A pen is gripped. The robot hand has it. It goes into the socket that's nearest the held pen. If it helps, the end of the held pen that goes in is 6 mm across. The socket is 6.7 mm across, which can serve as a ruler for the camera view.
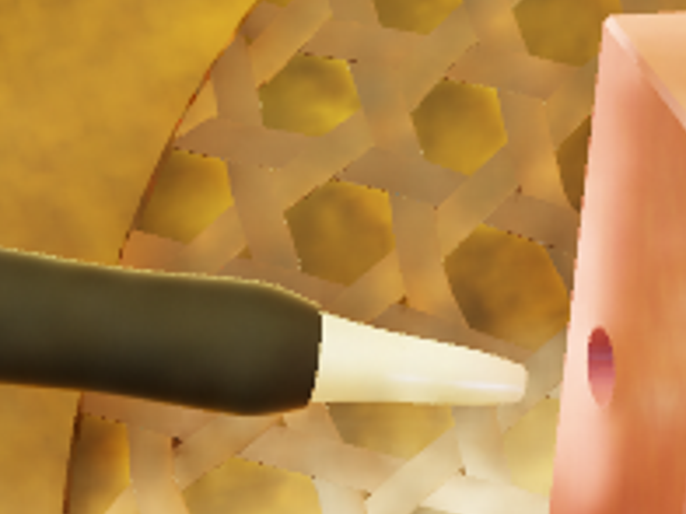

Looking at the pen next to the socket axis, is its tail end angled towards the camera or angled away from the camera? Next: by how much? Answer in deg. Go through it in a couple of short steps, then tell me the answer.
If it were straight, the pen would be seen about 71° from end-on
It's seen about 78° from end-on
Its tail end leans 78 - 71 = 7° away from the camera, so its leading end points towards the camera
Final answer: Away, 7 degrees
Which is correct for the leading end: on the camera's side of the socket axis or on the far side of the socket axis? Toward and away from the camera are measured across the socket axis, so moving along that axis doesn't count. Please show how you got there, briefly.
Leading end at (522, 384), socket at (600, 367)
Gap along the axis ≈ 7.3 mm
Pushed straight in, it lands at (609, 378)
Its miss has a component of 7.8 px towards the camera
Scale that way ≈ 4.14 px/mm
Offset = 7.8 / 4.14 = 1.9 mm
Final answer: Camera's side
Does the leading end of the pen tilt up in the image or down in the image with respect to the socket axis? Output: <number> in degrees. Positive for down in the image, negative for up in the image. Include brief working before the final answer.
Leading end at (522, 384)
30 mm back along its center line: (154, 336)
If it were straight, that would be at (161, 407)
The difference has a component of 71.5 px up in the image
At about 12.72 px/mm, that's 71.5 / 12.72 = 5.6 mm
Its tail end leans asin(5.6 / 30) = 11° that way, so its leading end points down in the image
Final answer: 11
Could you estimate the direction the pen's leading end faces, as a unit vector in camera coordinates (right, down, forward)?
[0.97, 0.12, 0.22]
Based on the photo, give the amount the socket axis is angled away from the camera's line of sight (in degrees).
71 degrees
